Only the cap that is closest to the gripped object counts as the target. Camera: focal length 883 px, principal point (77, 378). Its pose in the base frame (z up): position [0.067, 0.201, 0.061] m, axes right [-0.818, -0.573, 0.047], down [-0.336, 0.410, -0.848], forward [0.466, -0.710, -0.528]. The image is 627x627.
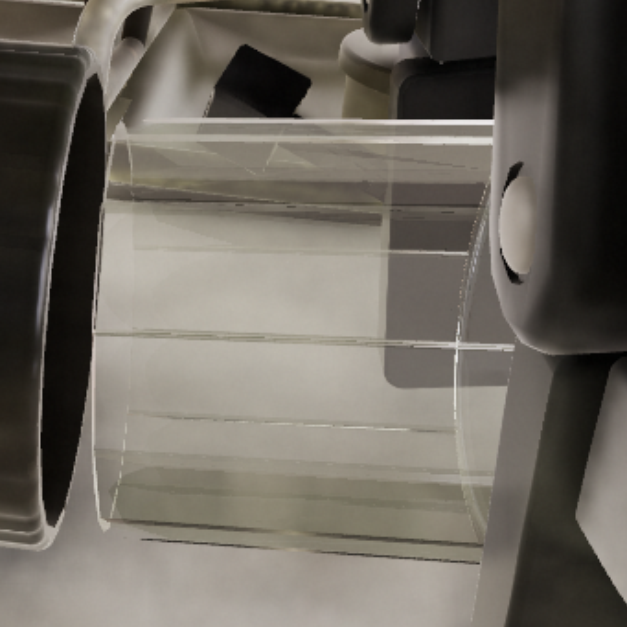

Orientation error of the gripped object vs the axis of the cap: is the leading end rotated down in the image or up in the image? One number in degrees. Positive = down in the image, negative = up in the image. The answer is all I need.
3

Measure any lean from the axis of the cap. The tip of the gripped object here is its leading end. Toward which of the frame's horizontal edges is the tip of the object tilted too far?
Toward the bottom edge

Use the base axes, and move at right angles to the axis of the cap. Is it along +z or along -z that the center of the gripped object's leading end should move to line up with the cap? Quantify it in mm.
+z, 2.3 mm

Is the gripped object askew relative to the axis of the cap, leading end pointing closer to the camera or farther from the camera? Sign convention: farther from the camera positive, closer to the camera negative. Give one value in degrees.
2

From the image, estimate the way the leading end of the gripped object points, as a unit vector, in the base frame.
[0.89, 0.45, -0.07]

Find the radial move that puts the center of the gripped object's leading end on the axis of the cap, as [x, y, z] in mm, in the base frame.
[-0.2, 0.4, 2.3]

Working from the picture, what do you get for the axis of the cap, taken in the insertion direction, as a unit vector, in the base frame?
[0.89, 0.46, -0.01]

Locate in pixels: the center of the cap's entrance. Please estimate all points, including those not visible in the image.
(77, 305)

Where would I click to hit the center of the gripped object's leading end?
(115, 329)

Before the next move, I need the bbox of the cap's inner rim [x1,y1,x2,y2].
[40, 76, 104, 526]

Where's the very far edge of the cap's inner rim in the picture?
(95, 309)

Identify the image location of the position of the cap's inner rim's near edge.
(48, 298)

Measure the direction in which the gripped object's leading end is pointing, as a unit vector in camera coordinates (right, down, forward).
[-0.99, -0.05, 0.13]

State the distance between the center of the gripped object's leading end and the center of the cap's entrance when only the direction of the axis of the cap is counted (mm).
3.5 mm

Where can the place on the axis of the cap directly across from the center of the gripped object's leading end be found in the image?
(116, 309)

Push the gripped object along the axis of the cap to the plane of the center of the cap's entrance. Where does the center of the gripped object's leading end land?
(77, 325)

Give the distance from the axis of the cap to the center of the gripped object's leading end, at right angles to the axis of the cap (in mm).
2.4 mm
